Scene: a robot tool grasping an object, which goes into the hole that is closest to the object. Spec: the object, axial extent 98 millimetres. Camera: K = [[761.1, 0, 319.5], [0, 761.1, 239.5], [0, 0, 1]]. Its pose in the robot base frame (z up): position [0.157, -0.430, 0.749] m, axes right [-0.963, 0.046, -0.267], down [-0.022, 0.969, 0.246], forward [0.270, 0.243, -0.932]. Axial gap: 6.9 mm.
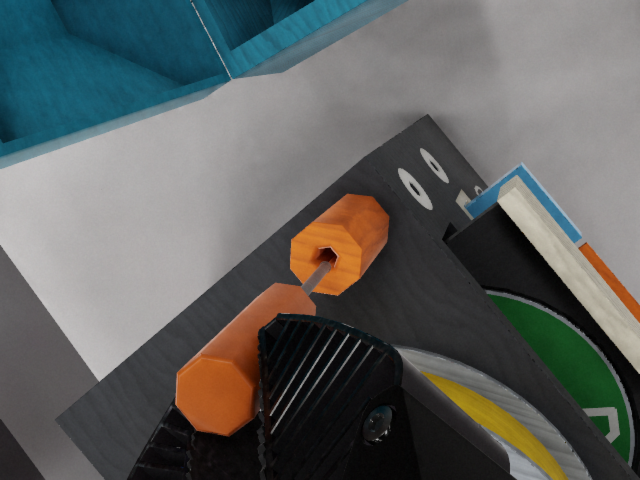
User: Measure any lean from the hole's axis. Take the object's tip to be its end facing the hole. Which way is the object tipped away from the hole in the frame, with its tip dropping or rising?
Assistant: dropping
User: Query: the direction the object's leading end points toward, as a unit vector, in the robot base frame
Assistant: [0.07, 0.06, -1.00]
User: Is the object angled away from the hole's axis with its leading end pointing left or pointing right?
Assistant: Left
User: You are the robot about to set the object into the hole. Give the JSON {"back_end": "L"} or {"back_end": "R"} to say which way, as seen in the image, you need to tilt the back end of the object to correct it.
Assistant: {"back_end": "L"}
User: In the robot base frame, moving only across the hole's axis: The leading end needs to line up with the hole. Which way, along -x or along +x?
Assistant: +x
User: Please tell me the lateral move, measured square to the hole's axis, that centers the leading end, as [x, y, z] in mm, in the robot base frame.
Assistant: [2.2, -0.1, 0.0]
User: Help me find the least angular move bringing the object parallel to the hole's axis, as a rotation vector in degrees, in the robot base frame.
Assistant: [-3, 4, 0]
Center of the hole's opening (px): [325, 259]
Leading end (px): [326, 265]
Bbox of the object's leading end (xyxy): [320, 259, 332, 271]
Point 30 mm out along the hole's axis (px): [295, 289]
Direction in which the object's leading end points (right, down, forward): [0.20, -0.19, 0.96]
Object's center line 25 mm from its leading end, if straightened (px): [301, 292]
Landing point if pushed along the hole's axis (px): [332, 259]
